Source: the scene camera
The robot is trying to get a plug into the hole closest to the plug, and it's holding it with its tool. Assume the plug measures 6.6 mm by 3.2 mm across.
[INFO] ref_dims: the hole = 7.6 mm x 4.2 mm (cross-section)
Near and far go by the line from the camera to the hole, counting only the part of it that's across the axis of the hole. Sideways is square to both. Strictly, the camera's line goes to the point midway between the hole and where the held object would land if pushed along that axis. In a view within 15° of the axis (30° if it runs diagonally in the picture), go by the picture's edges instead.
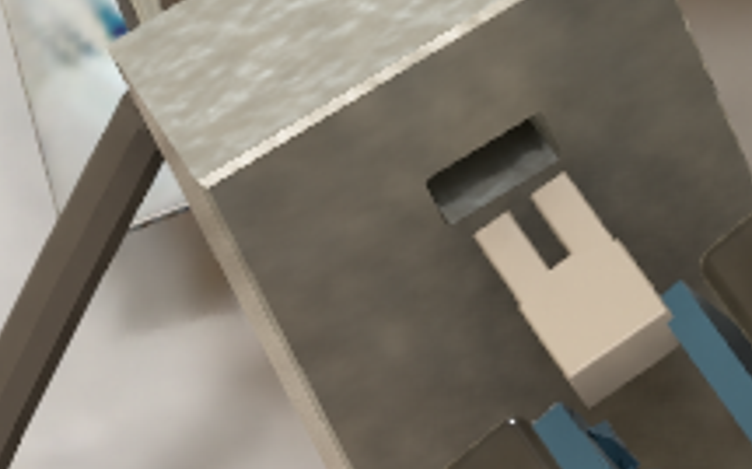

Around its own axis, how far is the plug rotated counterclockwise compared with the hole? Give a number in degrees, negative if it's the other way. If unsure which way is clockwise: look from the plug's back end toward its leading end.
6
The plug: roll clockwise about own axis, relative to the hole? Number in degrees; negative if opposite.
-6
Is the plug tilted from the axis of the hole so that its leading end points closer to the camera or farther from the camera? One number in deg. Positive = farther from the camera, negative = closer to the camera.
1
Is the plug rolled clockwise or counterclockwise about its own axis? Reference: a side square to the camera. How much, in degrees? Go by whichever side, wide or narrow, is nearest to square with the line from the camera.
clockwise, 1°
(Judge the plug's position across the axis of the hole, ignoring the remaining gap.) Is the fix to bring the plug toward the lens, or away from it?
Toward the lens, 3 mm.
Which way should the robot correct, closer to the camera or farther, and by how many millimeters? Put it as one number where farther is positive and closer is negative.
-3 mm
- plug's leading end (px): (528, 217)
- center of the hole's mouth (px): (493, 169)
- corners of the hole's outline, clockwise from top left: (423, 180), (541, 110), (563, 157), (446, 227)
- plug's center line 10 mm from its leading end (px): (604, 325)
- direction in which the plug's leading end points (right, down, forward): [-0.38, -0.64, 0.67]
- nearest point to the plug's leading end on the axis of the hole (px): (510, 191)
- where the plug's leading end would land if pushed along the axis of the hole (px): (512, 195)
